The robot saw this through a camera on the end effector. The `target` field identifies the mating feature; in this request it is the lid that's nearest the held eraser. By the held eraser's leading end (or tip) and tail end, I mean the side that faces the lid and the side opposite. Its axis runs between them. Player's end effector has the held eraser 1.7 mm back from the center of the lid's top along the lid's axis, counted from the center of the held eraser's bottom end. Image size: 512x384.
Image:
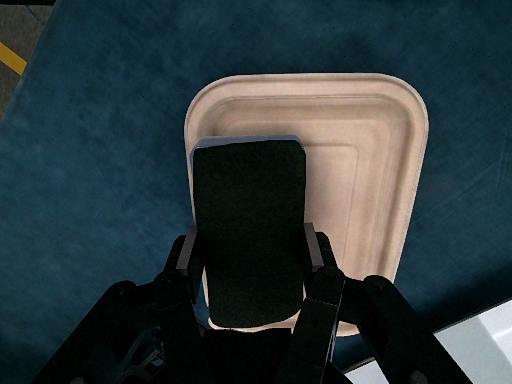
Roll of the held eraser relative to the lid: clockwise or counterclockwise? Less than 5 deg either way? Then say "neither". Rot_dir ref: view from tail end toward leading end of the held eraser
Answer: neither
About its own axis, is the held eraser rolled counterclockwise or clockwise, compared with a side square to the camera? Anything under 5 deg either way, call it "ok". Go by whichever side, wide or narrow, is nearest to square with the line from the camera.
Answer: ok
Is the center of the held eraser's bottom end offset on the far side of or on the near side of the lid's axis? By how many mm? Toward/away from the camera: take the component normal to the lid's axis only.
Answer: 9.9 mm to the near side
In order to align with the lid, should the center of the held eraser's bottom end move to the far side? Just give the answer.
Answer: yes
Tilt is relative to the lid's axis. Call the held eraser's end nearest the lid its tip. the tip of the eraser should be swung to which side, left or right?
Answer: right
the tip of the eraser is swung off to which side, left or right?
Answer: left
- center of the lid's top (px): (298, 237)
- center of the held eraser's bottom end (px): (251, 223)
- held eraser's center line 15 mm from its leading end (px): (251, 239)
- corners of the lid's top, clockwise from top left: (248, 144), (361, 146), (337, 308), (252, 304)
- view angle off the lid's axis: 37 deg
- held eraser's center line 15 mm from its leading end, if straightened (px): (249, 239)
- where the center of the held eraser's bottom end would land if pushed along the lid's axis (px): (252, 222)
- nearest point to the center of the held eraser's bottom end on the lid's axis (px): (298, 239)
